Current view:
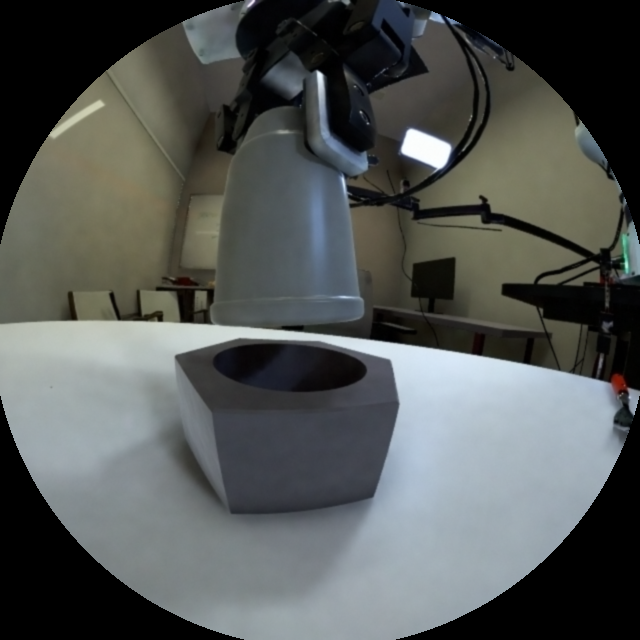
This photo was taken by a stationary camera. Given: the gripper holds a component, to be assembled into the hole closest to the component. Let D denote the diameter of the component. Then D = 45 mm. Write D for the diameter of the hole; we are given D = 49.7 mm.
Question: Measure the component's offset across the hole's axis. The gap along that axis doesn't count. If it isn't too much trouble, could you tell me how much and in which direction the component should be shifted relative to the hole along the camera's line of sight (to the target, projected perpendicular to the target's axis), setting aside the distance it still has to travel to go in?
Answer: 4.0 mm away from the camera
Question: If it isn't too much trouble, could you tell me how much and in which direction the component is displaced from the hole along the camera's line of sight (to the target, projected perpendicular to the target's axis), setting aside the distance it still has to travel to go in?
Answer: 4.0 mm toward the camera
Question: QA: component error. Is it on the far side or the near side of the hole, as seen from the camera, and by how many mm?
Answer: Near side, 4.0 mm
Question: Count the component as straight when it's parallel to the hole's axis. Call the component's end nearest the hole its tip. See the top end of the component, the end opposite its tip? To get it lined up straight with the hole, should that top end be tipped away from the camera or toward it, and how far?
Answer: Toward the camera, 3 degrees.
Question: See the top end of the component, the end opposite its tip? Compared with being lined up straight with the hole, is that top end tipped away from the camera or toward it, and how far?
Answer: Away from the camera, 3 degrees.
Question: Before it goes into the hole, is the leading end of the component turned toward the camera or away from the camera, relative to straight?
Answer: toward
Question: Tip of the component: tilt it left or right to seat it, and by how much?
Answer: Left by 6°
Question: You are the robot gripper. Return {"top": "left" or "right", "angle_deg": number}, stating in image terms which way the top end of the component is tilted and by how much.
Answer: {"top": "left", "angle_deg": 6}
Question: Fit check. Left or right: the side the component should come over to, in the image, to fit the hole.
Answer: Right
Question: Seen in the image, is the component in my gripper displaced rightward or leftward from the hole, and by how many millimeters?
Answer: Leftward, 1.5 mm
